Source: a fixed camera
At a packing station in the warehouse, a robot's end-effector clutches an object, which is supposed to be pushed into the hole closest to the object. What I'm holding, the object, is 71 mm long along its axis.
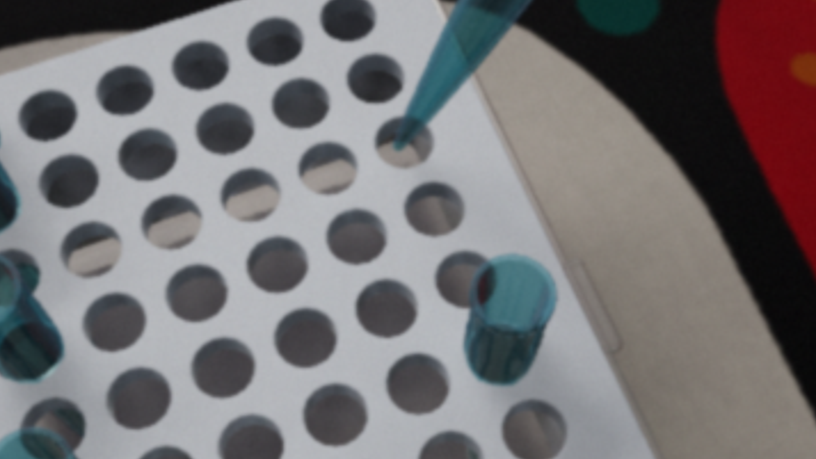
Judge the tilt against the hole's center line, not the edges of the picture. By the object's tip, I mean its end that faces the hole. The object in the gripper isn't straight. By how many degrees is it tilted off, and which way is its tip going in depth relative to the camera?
5°, tip away from the camera
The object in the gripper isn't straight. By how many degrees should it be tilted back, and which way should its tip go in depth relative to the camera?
5°, tip toward the camera
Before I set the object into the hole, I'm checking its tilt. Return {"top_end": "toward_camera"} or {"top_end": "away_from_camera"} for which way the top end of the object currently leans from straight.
{"top_end": "toward_camera"}
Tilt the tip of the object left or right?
Right
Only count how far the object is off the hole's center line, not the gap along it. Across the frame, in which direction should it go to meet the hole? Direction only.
right
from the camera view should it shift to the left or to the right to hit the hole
to the right
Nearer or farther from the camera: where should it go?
farther
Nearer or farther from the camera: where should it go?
farther
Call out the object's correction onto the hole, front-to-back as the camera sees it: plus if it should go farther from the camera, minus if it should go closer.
+1 mm
